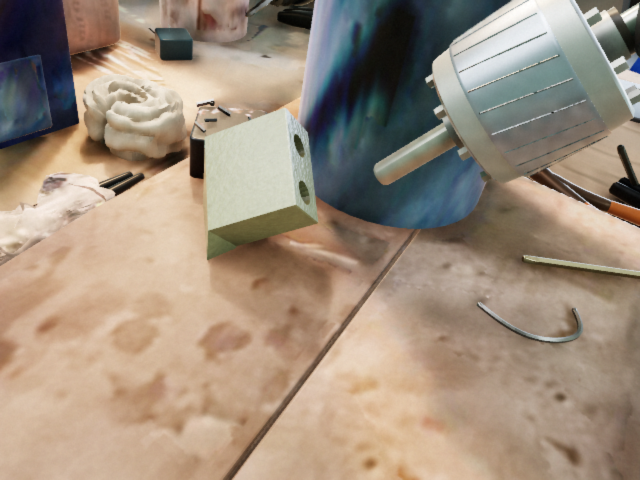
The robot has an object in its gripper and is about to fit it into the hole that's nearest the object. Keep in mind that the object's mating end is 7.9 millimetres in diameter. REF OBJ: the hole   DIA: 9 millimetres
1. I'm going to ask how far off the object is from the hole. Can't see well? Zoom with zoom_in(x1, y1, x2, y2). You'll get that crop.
zoom_in(230, 60, 490, 320)
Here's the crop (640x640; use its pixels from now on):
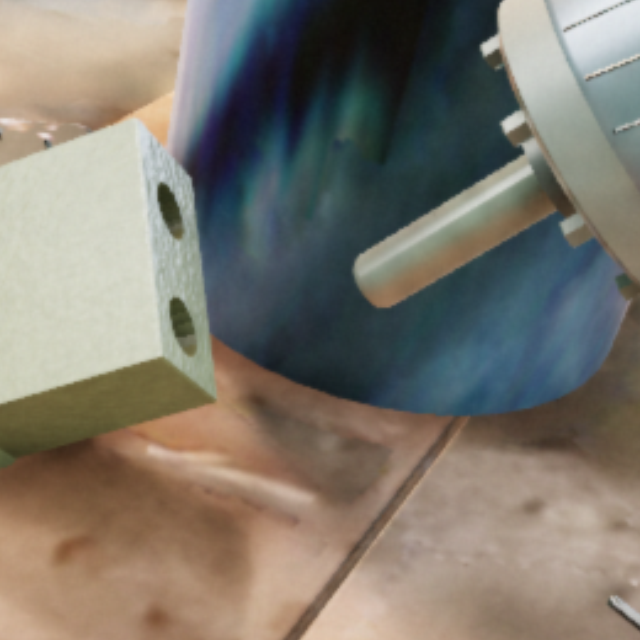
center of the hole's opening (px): (183, 326)
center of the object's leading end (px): (368, 284)
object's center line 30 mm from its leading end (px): (566, 167)
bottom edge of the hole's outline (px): (192, 357)
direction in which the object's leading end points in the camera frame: [-0.75, 0.42, 0.52]
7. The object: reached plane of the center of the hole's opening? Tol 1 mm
no
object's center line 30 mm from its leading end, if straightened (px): (593, 217)
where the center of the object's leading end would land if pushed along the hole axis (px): (178, 341)
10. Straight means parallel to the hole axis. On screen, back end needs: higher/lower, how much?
Lower, 13°
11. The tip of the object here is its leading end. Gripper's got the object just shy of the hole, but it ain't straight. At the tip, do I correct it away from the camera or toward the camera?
Toward
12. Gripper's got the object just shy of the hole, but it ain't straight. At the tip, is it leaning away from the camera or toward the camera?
Away
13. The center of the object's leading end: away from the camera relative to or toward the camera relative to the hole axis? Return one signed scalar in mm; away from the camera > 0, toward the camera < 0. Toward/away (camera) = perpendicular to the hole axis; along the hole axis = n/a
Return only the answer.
-3.8
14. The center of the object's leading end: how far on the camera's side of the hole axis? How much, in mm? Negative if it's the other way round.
3.8
